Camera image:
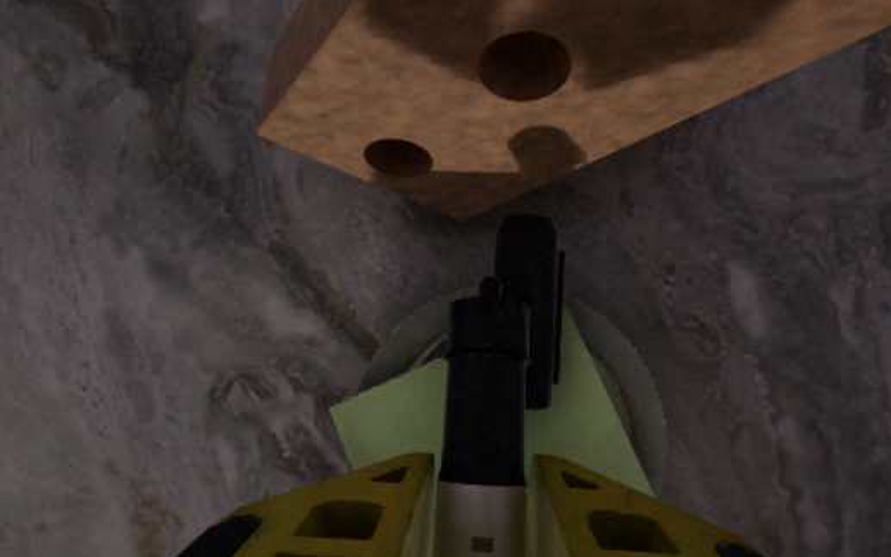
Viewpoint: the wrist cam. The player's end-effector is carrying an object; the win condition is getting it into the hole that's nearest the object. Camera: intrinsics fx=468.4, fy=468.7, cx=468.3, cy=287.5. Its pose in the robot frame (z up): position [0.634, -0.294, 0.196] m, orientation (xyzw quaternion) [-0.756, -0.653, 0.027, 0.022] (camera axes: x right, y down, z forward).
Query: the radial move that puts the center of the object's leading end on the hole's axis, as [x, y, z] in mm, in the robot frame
[-0.7, 5.7, 7.6]
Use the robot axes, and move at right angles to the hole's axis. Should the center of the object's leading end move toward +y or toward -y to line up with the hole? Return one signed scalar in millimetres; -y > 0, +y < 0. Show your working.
Move to the right ≈ 5.9 mm, along [0.18, 0.98, 0.06]
Move further from the camera ≈ -7.4 mm, along [0.24, 0.02, -0.97]
y: 5.9 × 0.98 + -7.4 × 0.02 = 5.6 mm
Answer: -5.6
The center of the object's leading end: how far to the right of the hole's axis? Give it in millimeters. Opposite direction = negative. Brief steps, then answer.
Leading end at (490, 275), hole at (524, 69)
Gap along the axis ≈ 47.0 mm
Pushed straight in, it lands at (497, 92)
Its miss has a component of 25.3 px to the left
Scale that way ≈ 4.28 px/mm
Offset = 25.3 / 4.28 = 5.9 mm
Answer: -5.9
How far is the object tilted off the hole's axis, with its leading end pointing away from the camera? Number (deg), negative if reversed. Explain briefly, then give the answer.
If it were straight, the object would be seen about 71° from end-on
It's seen about 70° from end-on
Its tail end leans 71 - 70 = 1° nearer to the camera, so its leading end points further from the camera
Answer: 1
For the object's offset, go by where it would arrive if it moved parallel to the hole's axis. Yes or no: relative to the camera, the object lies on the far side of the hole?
Yes
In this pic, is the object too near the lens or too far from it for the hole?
Too far
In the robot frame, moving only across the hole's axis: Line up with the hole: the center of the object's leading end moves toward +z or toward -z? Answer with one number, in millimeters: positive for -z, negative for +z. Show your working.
Move to the right ≈ 5.9 mm, along [0.18, 0.98, 0.06]
Move further from the camera ≈ -7.4 mm, along [0.24, 0.02, -0.97]
z: 5.9 × 0.06 + -7.4 × -0.97 = 7.5 mm
Answer: -7.5
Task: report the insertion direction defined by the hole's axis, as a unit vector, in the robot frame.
[-0.95, 0.19, -0.24]
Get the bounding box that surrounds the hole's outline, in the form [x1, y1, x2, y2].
[477, 31, 571, 101]
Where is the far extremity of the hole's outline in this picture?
(521, 101)
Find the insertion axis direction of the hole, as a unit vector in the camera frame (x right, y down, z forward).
[0.05, -0.95, 0.30]
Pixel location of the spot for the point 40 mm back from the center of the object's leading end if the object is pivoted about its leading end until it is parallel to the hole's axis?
(481, 478)
